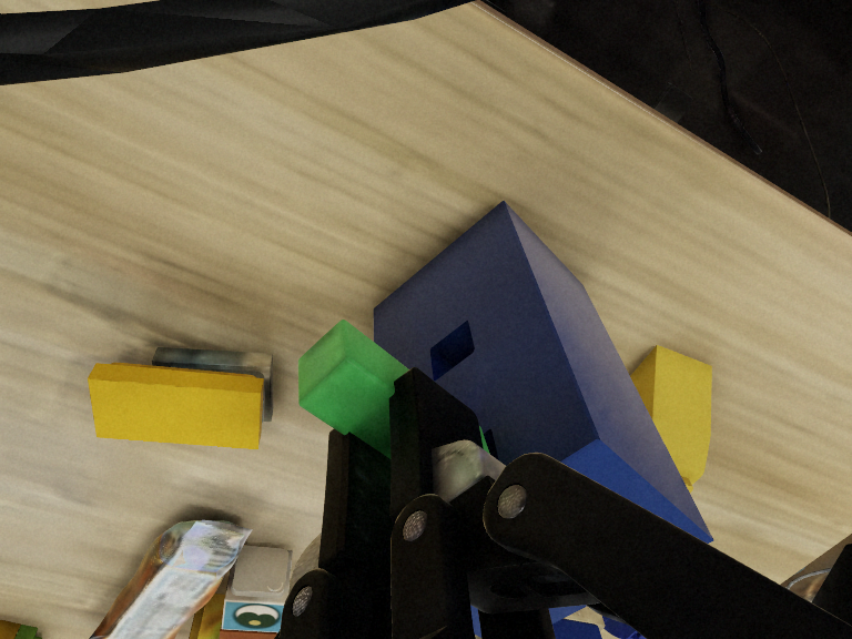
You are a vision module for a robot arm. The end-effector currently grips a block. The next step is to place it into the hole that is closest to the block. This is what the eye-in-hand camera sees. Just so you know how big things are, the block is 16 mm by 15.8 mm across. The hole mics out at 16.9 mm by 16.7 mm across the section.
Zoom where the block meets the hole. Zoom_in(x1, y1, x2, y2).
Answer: zoom_in(300, 350, 560, 610)
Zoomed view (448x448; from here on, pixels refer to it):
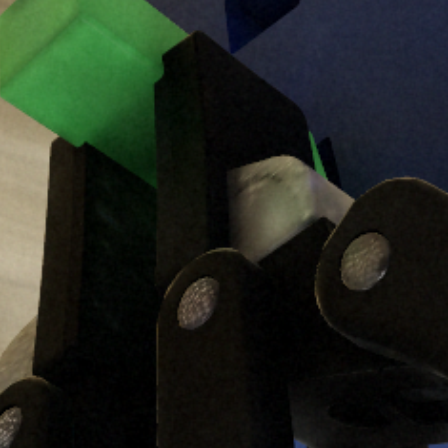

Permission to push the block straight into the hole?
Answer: Not yet. Roll the block 5° clockwise, as seen from its tail end. Then slide it straight in.

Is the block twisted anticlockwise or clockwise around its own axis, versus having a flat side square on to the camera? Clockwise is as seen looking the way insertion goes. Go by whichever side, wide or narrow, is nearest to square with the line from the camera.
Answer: Clockwise

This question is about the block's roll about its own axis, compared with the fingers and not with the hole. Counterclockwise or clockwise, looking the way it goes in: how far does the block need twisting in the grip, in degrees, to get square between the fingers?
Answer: clockwise, 5 degrees
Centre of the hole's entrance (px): [295, 204]
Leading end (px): [286, 199]
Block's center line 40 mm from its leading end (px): [86, 56]
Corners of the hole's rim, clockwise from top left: [247, 191], [330, 134], [349, 220], [257, 278]
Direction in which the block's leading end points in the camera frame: [0.67, 0.57, 0.47]
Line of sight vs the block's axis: 51°
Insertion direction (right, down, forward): [0.68, 0.57, 0.46]
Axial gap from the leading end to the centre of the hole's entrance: 2.2 mm
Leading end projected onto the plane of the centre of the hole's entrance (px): [296, 206]
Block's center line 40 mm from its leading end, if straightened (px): [86, 55]
